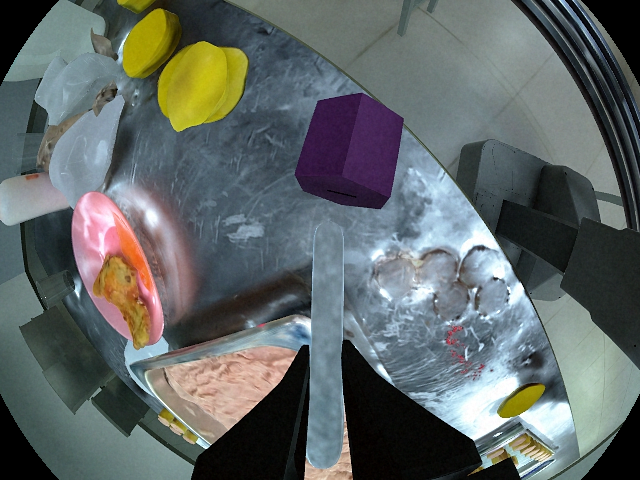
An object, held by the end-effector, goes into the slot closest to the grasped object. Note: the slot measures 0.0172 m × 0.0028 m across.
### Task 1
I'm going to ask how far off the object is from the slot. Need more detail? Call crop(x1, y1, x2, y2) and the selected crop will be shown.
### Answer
crop(210, 150, 430, 370)
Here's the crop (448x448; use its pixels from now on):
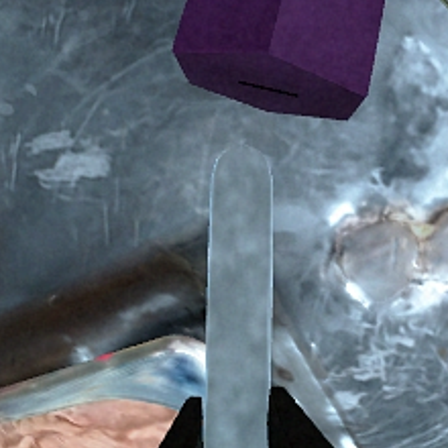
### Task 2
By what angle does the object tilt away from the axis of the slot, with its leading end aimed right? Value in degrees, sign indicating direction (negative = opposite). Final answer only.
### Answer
-13
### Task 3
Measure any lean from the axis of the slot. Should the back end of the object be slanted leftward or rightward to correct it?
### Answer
It should be slanted leftward.
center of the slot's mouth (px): (267, 88)
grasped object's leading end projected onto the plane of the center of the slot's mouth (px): (257, 83)
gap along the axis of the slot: 17.2 mm
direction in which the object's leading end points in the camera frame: [0.03, -0.95, 0.31]
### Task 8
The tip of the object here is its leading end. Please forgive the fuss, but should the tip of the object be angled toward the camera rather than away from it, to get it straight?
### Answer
Yes
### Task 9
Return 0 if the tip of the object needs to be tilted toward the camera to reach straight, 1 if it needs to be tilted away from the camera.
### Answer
0
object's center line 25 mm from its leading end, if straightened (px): (218, 238)
